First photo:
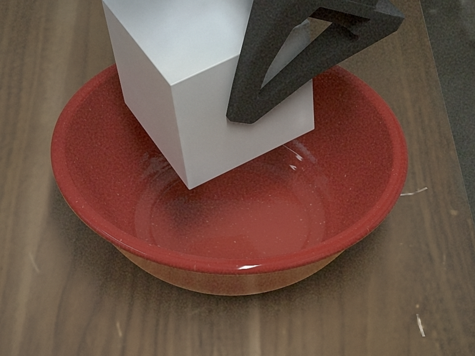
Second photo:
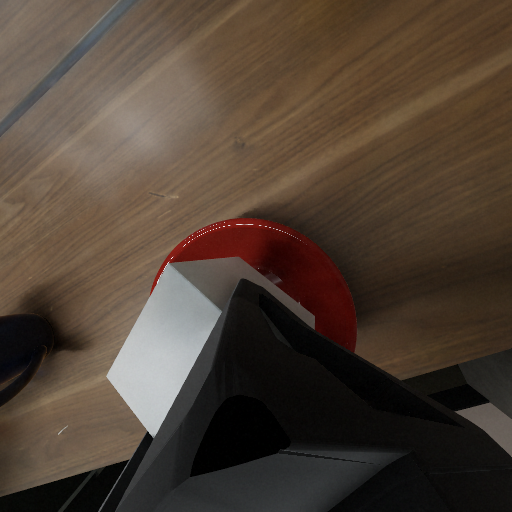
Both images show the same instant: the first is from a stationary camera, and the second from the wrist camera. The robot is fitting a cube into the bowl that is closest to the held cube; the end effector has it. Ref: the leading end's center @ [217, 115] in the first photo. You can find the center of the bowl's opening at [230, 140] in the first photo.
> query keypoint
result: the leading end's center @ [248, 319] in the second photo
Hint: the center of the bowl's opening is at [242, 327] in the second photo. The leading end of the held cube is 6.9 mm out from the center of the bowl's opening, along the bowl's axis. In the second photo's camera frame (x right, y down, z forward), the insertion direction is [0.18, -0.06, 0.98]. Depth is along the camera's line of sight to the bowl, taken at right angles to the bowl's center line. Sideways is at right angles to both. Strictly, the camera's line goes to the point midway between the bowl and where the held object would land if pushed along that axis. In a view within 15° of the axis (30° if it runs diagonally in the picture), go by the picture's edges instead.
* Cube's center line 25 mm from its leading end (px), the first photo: [212, 77]
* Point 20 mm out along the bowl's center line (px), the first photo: [230, 107]
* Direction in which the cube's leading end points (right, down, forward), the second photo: [0.32, -0.04, 0.95]
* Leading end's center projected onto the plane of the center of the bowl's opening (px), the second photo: [250, 315]
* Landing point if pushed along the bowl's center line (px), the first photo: [217, 127]
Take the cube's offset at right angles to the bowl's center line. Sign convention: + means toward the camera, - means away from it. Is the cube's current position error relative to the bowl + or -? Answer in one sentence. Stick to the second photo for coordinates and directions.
The error is +.
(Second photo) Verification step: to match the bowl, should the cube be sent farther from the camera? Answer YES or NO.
YES
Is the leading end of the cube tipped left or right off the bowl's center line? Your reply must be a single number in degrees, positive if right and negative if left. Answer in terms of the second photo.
8
